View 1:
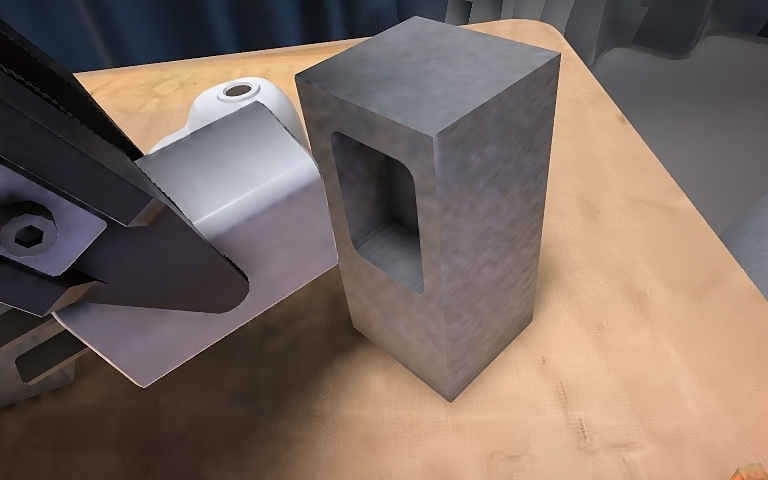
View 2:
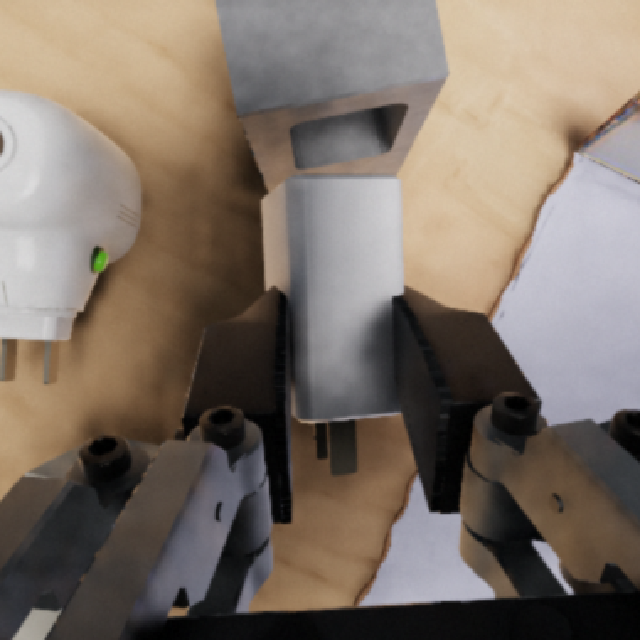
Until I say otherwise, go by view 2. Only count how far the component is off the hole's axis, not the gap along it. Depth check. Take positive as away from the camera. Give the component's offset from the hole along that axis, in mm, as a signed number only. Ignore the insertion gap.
-13
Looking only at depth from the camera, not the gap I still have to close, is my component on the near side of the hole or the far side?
It's on the near side.
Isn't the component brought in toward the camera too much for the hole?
Yes
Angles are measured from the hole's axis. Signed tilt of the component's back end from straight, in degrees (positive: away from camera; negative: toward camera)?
+4°
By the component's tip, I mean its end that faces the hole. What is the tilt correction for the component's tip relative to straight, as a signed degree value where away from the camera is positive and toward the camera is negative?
+4°
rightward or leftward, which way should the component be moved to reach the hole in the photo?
rightward
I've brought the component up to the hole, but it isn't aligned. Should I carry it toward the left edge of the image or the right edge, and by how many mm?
The right edge, 7 mm
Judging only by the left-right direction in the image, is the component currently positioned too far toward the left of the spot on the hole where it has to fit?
Yes
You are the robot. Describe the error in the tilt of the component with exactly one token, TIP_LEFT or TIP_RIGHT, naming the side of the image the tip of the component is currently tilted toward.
TIP_RIGHT
